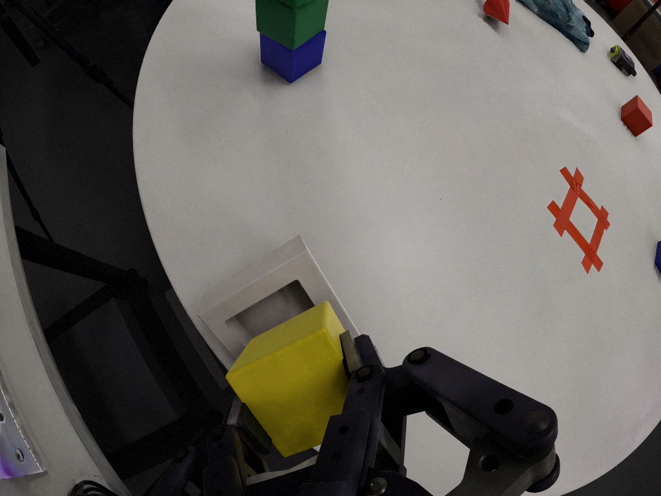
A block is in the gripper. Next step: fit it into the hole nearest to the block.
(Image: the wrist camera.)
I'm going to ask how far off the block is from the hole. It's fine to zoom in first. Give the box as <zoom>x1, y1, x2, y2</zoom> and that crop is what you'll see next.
<zoom>150, 196, 450, 496</zoom>
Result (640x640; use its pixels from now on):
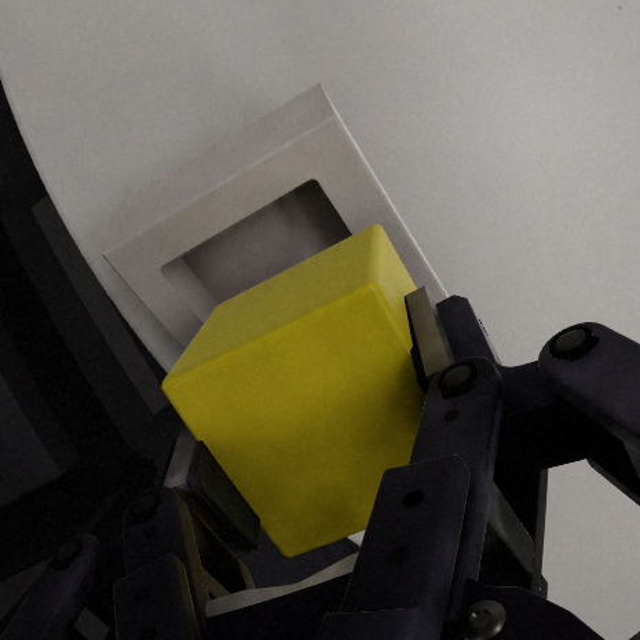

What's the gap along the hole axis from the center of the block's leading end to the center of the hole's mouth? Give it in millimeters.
21.4 mm

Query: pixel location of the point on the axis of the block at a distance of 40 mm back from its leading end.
(331,417)

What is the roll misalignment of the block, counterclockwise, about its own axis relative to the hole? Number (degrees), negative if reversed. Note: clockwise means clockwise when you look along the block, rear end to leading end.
-0.9

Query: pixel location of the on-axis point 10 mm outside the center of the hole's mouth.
(287,310)

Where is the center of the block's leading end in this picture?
(342,345)

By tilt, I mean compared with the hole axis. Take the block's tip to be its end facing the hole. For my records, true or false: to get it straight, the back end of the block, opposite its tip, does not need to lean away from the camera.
False

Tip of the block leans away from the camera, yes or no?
Yes

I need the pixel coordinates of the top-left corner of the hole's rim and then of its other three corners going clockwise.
(157,268), (314,176), (400,306), (257,384)

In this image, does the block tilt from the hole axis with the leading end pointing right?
Yes

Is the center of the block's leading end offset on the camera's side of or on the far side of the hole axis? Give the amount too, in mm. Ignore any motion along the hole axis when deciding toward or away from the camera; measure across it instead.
Far side, 6.9 mm

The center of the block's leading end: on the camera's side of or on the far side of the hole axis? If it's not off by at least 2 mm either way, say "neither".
Far side

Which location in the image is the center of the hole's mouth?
(283,290)

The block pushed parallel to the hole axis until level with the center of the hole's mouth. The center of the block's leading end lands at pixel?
(328,300)

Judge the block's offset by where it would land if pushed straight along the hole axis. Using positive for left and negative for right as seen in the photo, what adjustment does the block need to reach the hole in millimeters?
+12.0 mm

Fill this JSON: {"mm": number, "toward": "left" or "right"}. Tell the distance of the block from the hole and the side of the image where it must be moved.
{"mm": 12.0, "toward": "left"}

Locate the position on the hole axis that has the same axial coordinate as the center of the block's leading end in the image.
(291,335)
